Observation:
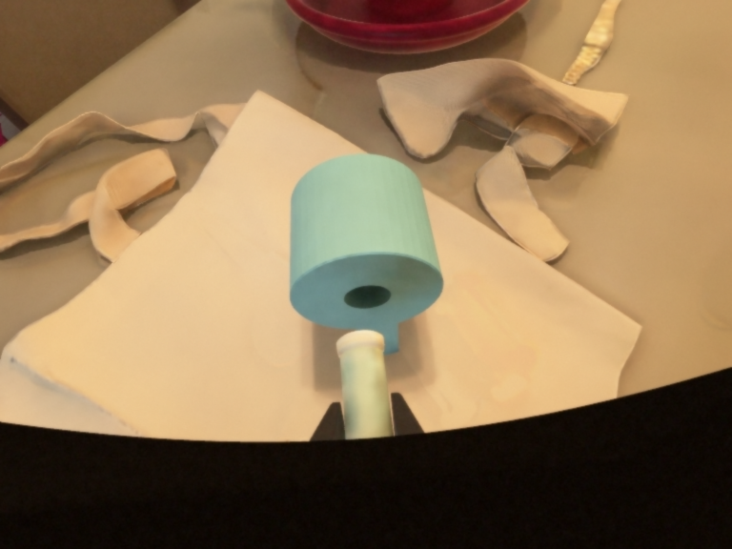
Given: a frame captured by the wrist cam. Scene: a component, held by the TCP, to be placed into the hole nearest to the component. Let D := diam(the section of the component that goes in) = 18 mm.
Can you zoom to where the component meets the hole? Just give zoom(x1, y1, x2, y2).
zoom(200, 210, 470, 480)
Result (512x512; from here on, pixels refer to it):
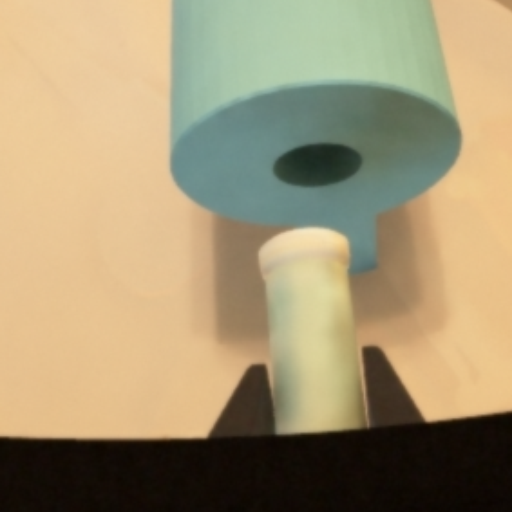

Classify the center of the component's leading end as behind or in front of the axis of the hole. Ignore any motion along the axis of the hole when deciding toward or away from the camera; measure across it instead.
behind

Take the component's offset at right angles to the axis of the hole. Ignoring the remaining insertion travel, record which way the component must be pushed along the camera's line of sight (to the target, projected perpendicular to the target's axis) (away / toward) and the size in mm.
Toward, 2 mm

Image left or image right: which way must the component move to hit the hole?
Image right

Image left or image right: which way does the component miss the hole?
Image left

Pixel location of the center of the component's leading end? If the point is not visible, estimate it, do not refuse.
(303, 244)

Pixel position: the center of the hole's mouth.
(317, 166)

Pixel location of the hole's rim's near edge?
(315, 143)

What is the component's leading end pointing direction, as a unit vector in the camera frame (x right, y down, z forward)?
[-0.10, -0.84, 0.54]

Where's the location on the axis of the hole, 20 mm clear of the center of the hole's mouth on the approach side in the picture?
(327, 254)

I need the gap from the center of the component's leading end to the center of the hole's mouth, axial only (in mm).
17

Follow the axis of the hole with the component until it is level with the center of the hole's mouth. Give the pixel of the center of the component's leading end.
(296, 172)

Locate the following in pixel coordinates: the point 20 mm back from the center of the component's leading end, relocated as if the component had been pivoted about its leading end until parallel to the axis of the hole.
(312, 343)
